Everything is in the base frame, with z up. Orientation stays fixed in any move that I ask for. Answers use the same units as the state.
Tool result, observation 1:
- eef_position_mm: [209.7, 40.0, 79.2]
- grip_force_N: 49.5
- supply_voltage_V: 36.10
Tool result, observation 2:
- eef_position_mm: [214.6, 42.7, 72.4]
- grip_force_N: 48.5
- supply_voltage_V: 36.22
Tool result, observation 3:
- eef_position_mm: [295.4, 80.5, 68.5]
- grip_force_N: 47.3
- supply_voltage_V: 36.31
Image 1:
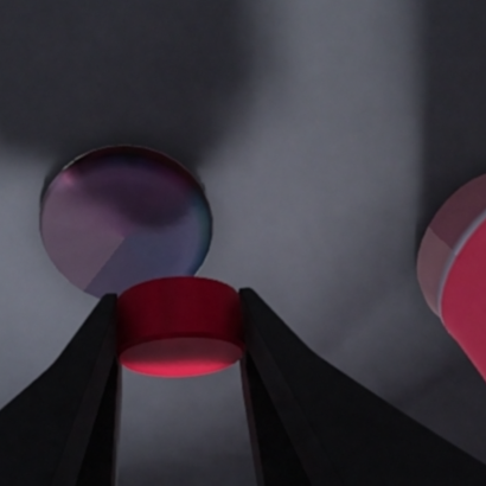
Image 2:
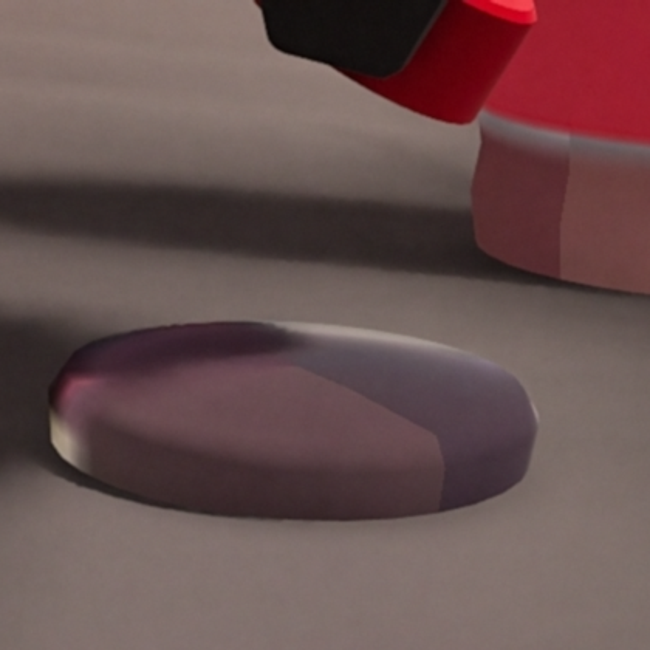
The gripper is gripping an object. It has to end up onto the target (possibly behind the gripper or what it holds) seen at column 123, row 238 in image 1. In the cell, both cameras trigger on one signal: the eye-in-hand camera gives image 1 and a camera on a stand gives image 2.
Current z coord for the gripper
68.5

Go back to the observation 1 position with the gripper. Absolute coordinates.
[209.7, 40.0, 79.2]

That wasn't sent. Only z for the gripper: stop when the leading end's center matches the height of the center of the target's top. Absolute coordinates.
[295.4, 80.5, 35.1]

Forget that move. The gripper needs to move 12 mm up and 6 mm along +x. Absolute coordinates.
[301.4, 80.5, 80.5]
